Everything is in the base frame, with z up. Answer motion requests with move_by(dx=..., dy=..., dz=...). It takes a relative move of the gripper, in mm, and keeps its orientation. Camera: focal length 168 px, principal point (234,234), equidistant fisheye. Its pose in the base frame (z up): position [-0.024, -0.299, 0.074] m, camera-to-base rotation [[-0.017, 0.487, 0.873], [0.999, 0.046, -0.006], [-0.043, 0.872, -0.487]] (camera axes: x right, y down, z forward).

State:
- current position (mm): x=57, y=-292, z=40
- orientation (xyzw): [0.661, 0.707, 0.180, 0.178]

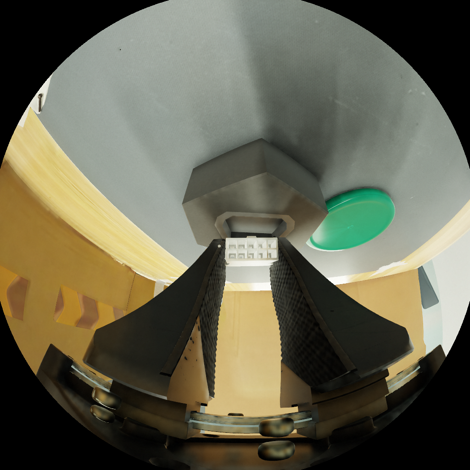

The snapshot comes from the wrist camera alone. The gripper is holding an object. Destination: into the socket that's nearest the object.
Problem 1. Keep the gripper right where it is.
move_by(dx=0, dy=0, dz=0)

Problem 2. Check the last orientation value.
[0.661, 0.707, 0.180, 0.178]
